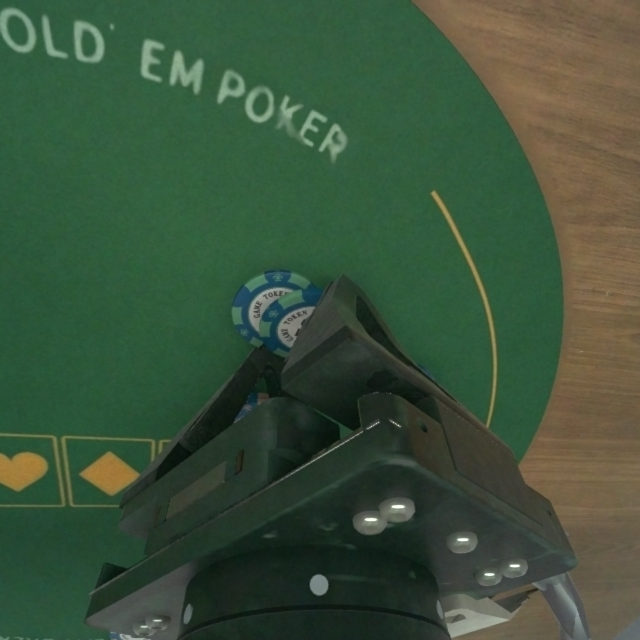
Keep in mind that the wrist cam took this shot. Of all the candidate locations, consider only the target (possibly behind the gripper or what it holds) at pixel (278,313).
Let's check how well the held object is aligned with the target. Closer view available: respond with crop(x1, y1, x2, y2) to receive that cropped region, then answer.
crop(180, 160, 420, 400)
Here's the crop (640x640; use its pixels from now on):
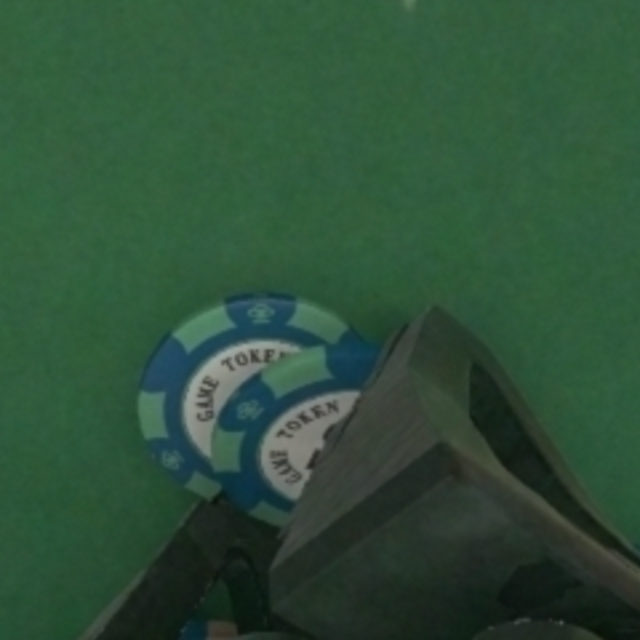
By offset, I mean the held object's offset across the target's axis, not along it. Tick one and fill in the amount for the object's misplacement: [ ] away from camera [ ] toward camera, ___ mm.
Toward camera, 1.1 mm
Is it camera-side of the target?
Yes.
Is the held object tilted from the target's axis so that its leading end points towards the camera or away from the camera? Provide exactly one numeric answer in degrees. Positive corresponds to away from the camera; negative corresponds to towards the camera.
-14
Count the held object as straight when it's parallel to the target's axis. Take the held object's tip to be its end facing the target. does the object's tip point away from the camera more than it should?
no
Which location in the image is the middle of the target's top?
[263, 410]
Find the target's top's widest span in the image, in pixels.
247 px
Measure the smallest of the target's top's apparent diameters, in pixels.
209 px
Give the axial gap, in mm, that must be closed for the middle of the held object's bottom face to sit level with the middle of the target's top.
12.8 mm
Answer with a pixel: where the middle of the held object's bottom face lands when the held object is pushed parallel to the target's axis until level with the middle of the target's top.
[332, 393]
